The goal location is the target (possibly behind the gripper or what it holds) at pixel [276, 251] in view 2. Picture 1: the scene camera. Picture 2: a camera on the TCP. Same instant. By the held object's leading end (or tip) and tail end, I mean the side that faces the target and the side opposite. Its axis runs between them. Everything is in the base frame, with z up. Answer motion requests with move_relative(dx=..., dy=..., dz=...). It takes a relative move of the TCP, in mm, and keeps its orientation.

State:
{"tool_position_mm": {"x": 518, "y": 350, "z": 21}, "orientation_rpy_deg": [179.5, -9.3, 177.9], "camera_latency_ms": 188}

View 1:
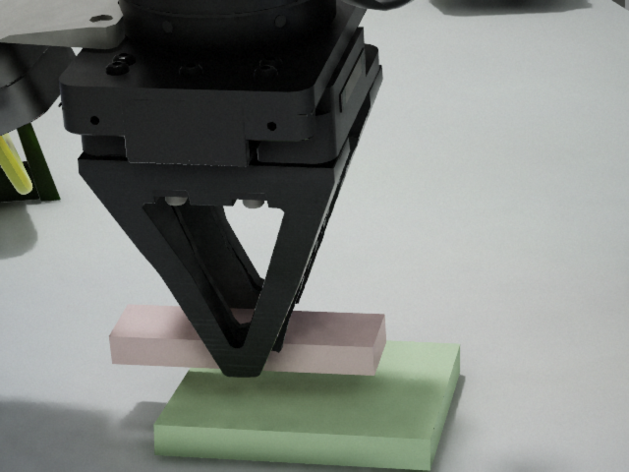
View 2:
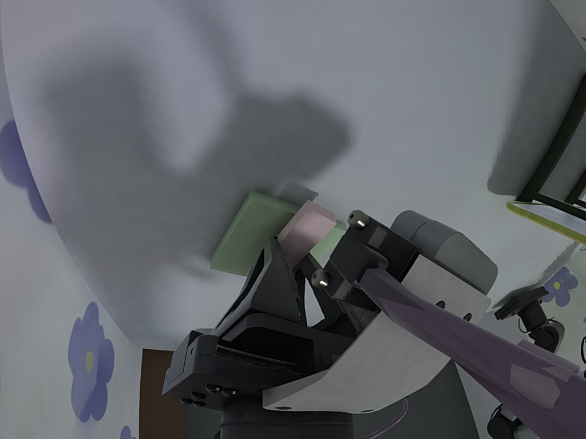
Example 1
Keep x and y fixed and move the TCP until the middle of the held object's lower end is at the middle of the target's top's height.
move_relative(dx=0, dy=0, dz=-9)

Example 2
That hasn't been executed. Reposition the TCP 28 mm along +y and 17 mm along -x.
move_relative(dx=-17, dy=28, dz=0)
